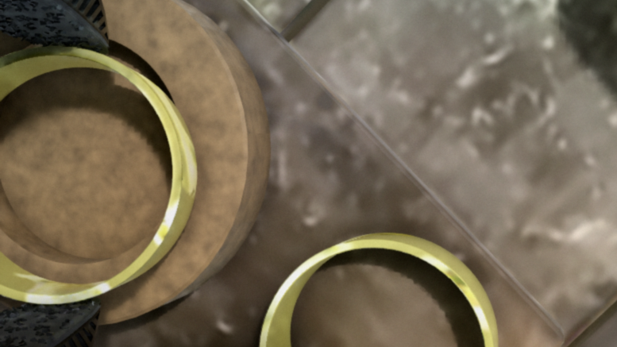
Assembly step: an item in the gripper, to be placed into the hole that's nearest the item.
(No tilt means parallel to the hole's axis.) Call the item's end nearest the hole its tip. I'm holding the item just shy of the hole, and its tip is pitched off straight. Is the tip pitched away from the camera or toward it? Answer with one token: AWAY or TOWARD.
AWAY
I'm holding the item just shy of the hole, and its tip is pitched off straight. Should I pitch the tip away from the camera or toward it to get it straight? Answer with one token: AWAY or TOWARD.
TOWARD
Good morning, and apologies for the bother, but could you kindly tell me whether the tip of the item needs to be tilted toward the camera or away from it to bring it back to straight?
Toward
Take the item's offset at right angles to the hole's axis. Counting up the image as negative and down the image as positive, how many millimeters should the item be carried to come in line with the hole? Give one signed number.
-5.9 mm
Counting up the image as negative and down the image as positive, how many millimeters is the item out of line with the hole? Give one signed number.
+5.9 mm
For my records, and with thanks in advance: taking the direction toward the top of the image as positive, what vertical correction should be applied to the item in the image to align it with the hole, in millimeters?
+5.9 mm
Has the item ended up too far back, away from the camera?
No
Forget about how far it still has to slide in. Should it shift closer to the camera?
No
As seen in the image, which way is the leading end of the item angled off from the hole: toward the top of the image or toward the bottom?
bottom
